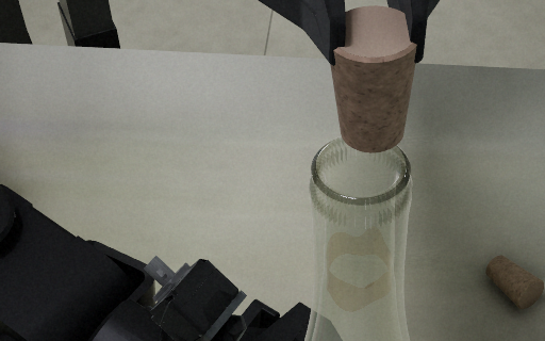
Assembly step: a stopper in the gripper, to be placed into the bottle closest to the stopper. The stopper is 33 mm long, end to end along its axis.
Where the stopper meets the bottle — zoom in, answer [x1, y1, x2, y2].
[220, 0, 520, 300]
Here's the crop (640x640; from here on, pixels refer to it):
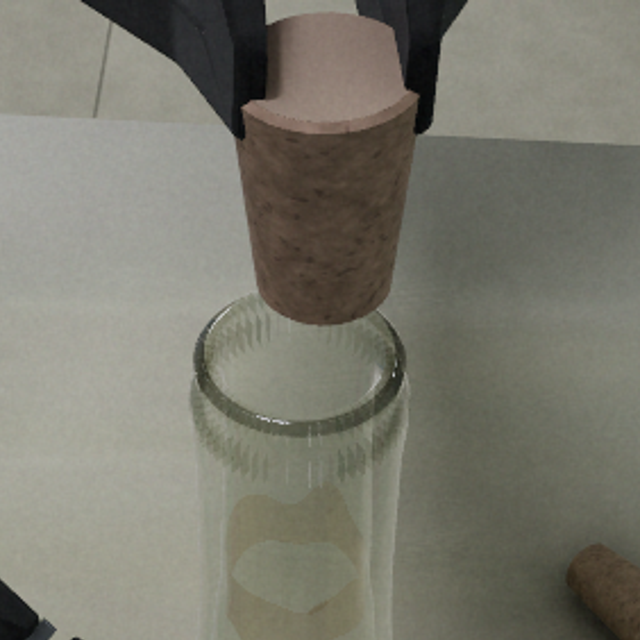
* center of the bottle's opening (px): [299, 352]
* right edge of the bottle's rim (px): [384, 354]
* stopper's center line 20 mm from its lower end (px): [324, 158]
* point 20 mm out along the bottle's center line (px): [302, 237]
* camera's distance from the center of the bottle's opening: 26.7 cm
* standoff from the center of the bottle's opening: 13.6 mm
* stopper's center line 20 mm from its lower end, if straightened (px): [328, 160]
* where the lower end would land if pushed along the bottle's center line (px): [320, 360]
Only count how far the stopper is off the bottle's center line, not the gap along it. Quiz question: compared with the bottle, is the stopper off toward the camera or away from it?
Toward it
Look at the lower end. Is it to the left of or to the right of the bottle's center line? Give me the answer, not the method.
right
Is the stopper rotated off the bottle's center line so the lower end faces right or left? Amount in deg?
1 deg right
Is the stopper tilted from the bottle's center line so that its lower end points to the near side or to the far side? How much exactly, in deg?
1 deg to the near side
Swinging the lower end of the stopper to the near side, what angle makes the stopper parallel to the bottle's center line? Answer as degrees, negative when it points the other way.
-1
